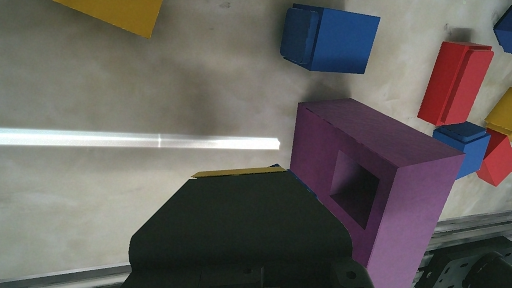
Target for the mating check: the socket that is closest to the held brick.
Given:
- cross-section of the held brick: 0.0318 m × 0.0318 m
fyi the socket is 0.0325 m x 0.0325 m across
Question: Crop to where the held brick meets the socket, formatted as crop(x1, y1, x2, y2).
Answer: crop(240, 120, 390, 270)
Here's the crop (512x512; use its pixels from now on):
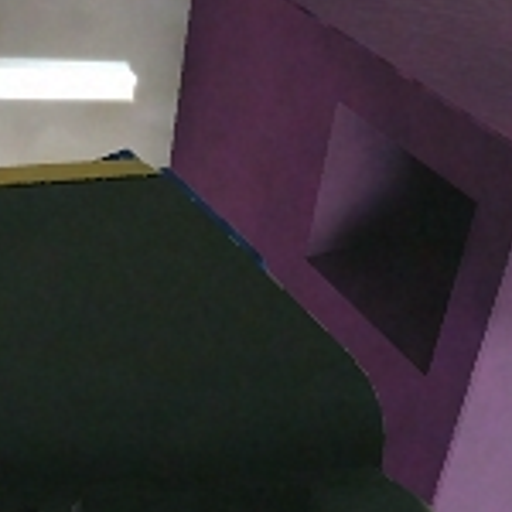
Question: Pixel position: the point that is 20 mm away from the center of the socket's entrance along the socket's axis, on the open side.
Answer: (277, 257)
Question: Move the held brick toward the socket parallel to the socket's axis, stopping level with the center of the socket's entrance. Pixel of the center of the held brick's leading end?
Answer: (362, 236)
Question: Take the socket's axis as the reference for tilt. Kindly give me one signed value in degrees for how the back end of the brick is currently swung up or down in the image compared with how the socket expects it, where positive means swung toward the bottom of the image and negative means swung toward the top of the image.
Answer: +10°
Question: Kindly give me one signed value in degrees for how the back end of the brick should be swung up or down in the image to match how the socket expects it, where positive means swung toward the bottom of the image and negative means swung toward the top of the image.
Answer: -10°
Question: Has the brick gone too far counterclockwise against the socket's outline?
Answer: No
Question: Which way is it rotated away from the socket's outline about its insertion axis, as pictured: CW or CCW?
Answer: CW
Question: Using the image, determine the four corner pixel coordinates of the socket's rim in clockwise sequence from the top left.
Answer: (337, 100), (477, 202), (426, 377), (304, 258)
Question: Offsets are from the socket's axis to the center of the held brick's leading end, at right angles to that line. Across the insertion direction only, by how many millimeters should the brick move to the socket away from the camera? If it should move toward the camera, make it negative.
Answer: -4.8 mm
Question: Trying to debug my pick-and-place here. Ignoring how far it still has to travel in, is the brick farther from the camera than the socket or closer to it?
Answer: Farther
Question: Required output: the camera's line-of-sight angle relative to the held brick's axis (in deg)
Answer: 61°
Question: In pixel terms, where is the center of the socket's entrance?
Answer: (380, 234)
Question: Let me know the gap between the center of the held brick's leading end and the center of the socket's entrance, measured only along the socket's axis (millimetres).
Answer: 30.2 mm
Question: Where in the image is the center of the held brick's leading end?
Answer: (205, 272)
